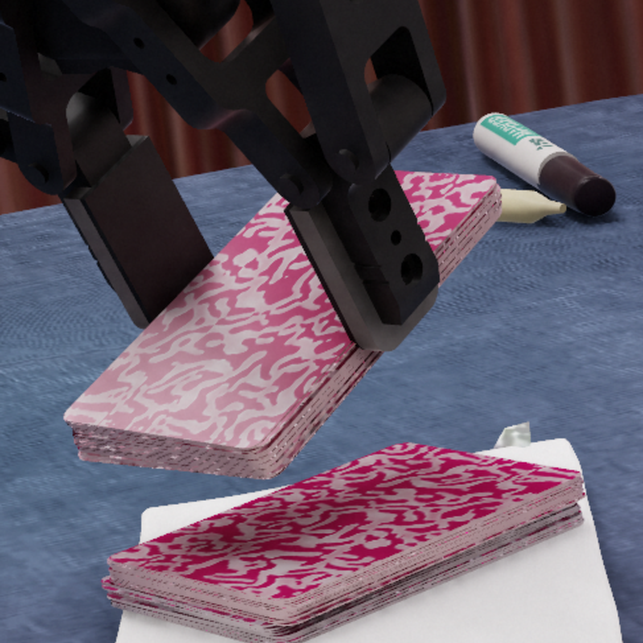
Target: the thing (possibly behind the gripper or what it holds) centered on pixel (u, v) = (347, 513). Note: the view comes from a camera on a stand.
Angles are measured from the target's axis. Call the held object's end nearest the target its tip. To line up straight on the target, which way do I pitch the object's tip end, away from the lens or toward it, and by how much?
Toward the lens, 18°
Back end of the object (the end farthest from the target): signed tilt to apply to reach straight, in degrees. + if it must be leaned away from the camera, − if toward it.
18°
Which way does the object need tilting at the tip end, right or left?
Left
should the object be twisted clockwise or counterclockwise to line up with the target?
clockwise
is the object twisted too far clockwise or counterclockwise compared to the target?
counterclockwise
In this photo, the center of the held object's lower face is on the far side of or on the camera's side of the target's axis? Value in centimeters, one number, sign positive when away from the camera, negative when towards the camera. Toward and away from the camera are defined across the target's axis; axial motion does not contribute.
0.60
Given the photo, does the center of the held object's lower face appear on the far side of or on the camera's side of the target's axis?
far side
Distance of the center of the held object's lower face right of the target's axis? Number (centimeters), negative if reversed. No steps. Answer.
-0.62
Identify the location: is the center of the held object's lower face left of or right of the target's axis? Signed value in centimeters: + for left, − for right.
0.62
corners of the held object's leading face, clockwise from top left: (306,203), (510,211), (278,485), (72,461)
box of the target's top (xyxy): [98, 441, 590, 596]
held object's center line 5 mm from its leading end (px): (284,316)
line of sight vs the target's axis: 73°
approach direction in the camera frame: [0.11, 0.96, 0.27]
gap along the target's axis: 3.81 cm
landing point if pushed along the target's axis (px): (317,509)
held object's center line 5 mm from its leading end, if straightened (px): (290,311)
